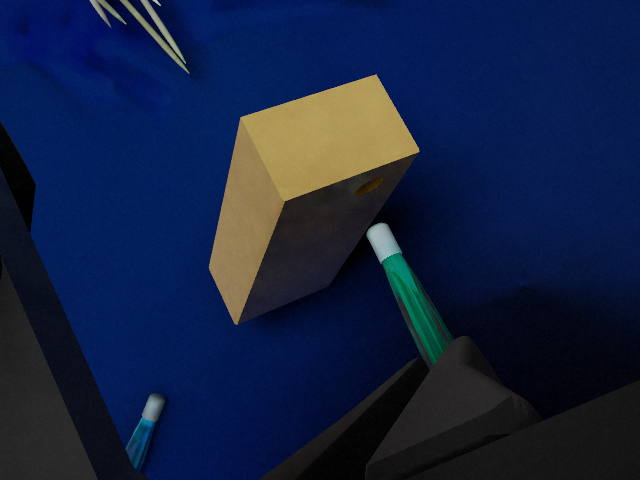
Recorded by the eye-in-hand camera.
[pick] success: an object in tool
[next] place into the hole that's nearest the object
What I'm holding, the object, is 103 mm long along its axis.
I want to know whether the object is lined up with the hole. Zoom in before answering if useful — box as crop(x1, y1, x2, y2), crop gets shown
crop(280, 140, 480, 340)
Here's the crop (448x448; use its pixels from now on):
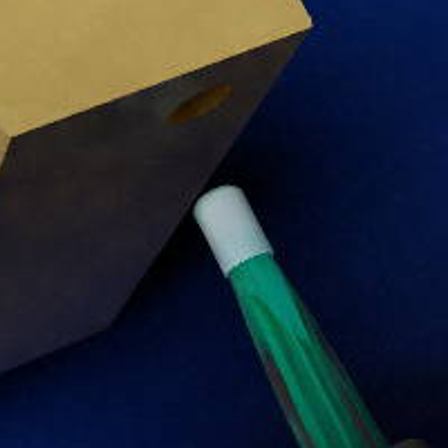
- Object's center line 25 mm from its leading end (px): (327,416)
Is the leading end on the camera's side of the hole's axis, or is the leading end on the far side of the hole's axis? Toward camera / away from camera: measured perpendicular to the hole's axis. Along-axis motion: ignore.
Far side
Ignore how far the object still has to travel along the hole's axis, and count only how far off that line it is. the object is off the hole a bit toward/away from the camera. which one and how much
away, 9.6 mm
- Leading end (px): (212,193)
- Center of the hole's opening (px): (199,104)
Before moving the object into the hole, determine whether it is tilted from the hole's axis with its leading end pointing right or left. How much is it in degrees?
Right, 1°
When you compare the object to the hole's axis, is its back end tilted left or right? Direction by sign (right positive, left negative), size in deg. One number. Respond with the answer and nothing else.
-1
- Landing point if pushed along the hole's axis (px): (185,143)
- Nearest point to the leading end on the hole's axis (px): (228,156)
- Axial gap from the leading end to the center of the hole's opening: 5.9 mm
